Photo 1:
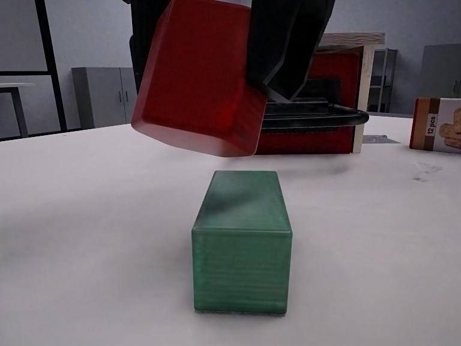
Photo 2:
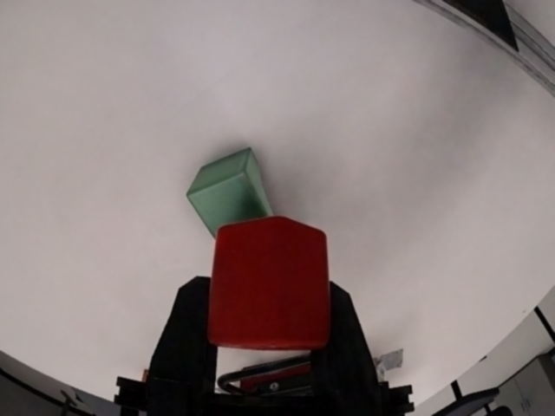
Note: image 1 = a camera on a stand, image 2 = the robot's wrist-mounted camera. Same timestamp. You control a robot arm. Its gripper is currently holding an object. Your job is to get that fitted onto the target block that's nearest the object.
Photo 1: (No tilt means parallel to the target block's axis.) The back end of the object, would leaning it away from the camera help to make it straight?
No
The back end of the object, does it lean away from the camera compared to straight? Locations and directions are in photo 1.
Yes
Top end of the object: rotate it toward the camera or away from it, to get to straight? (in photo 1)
Toward
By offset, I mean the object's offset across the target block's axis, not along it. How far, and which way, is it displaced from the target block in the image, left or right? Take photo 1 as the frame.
18.2 mm left
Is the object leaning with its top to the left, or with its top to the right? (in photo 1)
Top to the right
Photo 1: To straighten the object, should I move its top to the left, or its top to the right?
Top to the left
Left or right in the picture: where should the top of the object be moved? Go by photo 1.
Left
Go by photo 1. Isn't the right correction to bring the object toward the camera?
No
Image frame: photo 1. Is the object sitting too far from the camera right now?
No
